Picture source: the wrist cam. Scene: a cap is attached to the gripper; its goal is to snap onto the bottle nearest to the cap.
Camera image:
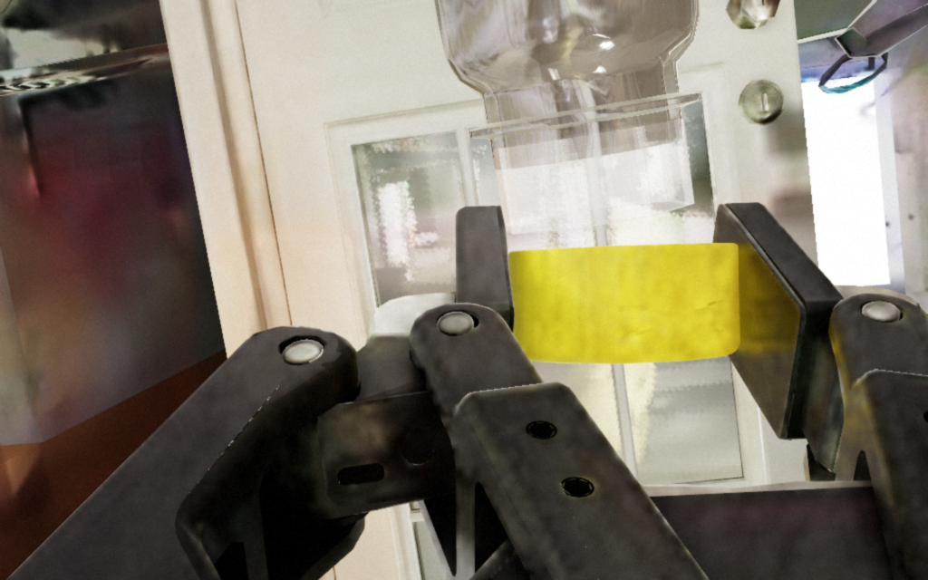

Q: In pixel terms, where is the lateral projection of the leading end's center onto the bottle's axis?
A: [601, 250]
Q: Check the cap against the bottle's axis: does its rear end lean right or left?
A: Left
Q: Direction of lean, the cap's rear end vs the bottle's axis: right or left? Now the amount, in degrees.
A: Left, 6°
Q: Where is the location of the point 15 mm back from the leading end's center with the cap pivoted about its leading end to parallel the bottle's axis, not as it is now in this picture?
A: [633, 343]
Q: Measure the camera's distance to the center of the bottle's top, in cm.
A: 15.9 cm
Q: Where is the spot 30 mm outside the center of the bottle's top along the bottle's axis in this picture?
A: [622, 408]
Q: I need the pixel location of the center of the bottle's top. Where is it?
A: [597, 217]
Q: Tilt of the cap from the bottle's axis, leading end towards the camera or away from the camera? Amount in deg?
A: Away, 8°
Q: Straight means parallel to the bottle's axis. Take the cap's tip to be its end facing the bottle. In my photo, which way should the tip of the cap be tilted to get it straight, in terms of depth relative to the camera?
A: Toward the camera
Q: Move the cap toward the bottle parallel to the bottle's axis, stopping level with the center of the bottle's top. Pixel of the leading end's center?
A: [616, 214]
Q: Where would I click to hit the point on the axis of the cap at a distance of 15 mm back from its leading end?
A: [624, 346]
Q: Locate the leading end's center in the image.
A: [621, 247]
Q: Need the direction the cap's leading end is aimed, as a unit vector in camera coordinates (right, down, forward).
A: [-0.03, -1.00, -0.02]
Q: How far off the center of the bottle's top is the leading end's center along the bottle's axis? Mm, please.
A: 5.1 mm
